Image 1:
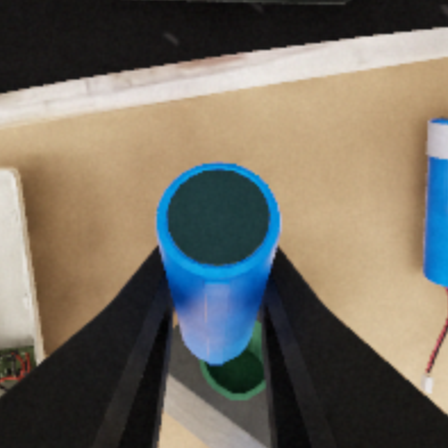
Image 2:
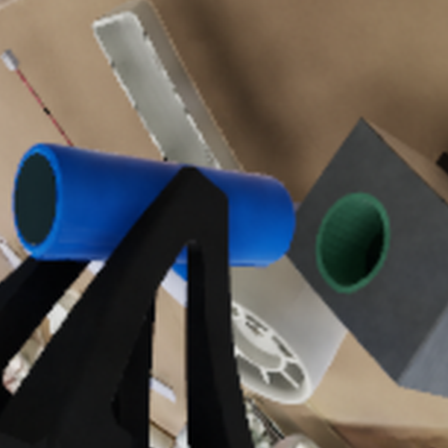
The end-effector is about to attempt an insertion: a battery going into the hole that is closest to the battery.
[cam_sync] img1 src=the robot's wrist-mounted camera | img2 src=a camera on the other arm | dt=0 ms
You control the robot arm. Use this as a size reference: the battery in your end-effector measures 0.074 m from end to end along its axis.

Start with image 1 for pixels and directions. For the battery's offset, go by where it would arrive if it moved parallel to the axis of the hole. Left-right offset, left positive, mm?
7.4 mm
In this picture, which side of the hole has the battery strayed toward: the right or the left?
It has strayed toward the left.
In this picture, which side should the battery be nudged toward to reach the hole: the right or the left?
It should be nudged toward the right.
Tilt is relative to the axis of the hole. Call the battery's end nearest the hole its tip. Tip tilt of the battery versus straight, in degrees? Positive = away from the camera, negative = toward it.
+13°
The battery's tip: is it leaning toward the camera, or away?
away
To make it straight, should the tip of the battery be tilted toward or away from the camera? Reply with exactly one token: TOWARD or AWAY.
TOWARD
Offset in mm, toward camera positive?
2.8 mm
